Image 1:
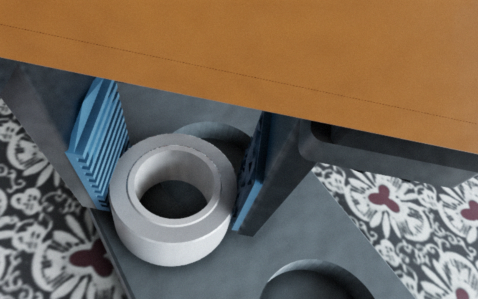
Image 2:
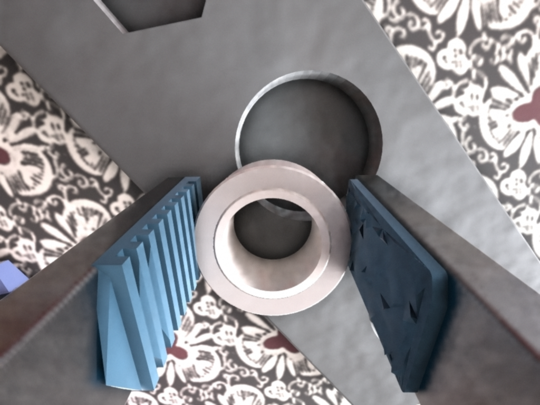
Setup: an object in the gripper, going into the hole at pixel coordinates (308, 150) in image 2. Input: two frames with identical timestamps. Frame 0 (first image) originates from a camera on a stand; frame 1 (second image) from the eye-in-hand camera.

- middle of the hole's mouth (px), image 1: (213, 165)
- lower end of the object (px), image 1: (173, 210)
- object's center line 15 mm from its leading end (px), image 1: (174, 188)
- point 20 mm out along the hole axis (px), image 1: (221, 133)
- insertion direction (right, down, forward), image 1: [-0.19, 0.58, 0.79]
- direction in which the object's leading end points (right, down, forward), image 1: [-0.17, 0.58, 0.79]
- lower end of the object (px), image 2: (272, 223)
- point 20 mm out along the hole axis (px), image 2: (321, 154)
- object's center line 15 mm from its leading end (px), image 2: (272, 241)
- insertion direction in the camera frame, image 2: [0.00, -0.23, 0.97]
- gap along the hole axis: 0.5 mm
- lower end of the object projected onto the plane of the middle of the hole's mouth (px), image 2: (272, 222)
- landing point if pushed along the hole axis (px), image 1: (173, 210)
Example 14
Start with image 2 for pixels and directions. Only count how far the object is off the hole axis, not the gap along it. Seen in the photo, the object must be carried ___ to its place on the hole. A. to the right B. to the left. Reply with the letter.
A
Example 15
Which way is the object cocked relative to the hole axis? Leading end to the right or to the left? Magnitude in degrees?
right, 1.1 deg
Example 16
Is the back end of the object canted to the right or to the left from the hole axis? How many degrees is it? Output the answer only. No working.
left, 1.1 deg
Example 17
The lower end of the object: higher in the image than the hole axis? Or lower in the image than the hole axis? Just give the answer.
lower
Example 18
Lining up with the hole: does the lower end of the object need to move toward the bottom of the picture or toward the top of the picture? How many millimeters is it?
up, 22.4 mm
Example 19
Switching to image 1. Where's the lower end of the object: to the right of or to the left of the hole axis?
left
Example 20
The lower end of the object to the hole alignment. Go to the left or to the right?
right
